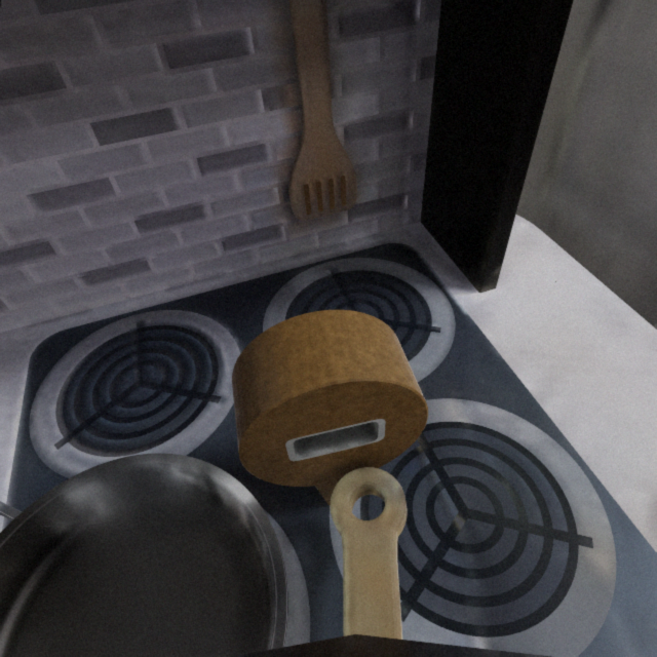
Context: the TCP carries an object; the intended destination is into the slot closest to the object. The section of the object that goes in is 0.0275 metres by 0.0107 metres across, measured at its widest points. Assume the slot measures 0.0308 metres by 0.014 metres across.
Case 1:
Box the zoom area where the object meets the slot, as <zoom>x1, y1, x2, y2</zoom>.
<zoom>210, 327, 540, 657</zoom>
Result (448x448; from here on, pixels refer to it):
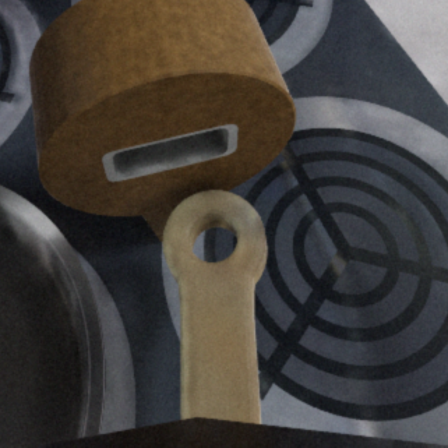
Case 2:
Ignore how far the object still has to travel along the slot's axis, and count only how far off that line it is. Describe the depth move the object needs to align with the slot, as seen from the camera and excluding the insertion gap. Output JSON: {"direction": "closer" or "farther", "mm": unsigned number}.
{"direction": "closer", "mm": 22.0}
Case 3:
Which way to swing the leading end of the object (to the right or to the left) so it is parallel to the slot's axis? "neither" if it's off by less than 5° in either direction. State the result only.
Left
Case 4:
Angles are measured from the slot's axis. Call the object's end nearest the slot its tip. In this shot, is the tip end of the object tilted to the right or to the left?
It's tilted to the right.
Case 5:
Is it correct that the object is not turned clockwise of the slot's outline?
Yes
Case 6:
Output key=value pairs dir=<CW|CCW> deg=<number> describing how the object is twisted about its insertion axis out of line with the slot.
dir=CCW deg=7
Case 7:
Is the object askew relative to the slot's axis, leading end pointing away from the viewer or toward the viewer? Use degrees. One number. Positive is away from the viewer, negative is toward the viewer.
3
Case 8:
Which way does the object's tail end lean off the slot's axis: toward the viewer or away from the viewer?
Toward
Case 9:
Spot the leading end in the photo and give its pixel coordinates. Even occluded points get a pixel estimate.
(213, 195)
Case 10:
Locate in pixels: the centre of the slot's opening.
(171, 153)
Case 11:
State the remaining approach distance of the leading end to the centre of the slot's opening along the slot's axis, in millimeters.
4.4 mm
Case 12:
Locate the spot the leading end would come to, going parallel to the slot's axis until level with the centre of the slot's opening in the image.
(209, 181)
